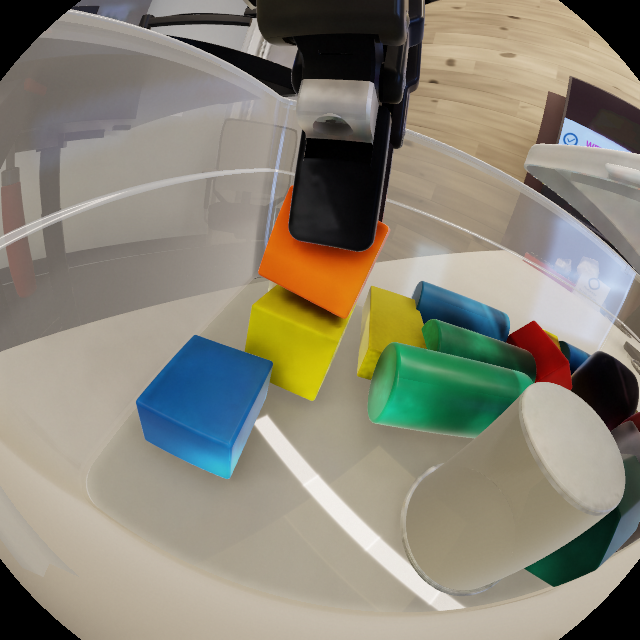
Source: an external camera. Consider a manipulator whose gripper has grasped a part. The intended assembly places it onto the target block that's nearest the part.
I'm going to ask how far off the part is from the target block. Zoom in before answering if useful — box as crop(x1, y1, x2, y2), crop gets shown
crop(230, 200, 450, 420)
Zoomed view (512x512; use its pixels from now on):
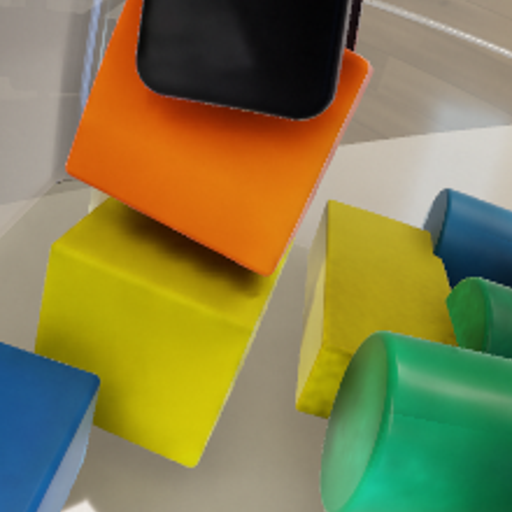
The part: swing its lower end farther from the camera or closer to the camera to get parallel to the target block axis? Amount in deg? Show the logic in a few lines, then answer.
Lower end at (194, 202)
10 mm back along its center line: (221, 140)
If it were straight, that would be at (210, 139)
The difference has a component of 3.1 px farther from the camera
At about 2.41 px/mm, that's 3.1 / 2.41 = 1.3 mm
Its top leans asin(1.3 / 10) = 7° that way, so its lower end points closer to the camera
Answer: 7° farther
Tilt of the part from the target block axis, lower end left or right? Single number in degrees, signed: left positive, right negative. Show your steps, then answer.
Lower end at (194, 202)
10 mm back along its center line: (221, 140)
If it were straight, that would be at (210, 139)
The difference has a component of 11.4 px right
At about 7.18 px/mm, that's 11.4 / 7.18 = 1.6 mm
Its top leans asin(1.6 / 10) = 9° that way, so its lower end points left
Answer: 9
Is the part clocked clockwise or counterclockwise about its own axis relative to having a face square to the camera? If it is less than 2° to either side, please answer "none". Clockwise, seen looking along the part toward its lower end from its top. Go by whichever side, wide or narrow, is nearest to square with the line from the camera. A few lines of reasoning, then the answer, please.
Across its lower end, its midline runs from (105, 157) to (286, 250)
Square to the camera, that would run from (99, 160) to (288, 244)
So it's rolled about 10° clockwise
Answer: Clockwise
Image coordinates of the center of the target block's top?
(186, 234)
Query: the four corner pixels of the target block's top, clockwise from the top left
(47, 241), (137, 170), (299, 229), (254, 324)
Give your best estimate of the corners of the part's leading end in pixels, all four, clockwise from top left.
(60, 173), (141, 145), (300, 226), (268, 282)
